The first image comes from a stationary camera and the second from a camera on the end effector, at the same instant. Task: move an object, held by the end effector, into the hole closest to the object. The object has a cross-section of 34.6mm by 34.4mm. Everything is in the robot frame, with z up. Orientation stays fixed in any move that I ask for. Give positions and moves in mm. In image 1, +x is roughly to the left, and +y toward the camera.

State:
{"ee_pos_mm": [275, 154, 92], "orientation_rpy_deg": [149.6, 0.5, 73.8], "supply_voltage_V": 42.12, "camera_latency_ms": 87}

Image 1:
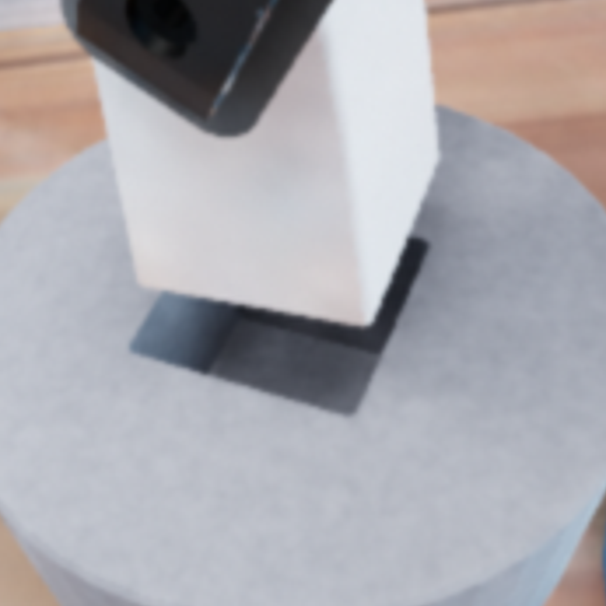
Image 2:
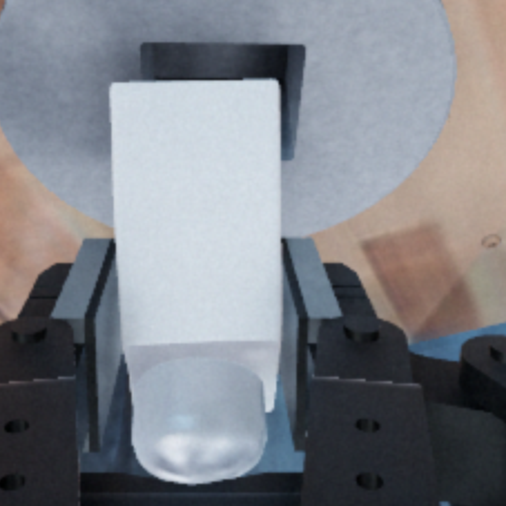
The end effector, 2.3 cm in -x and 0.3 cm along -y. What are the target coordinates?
[252, 151, 92]
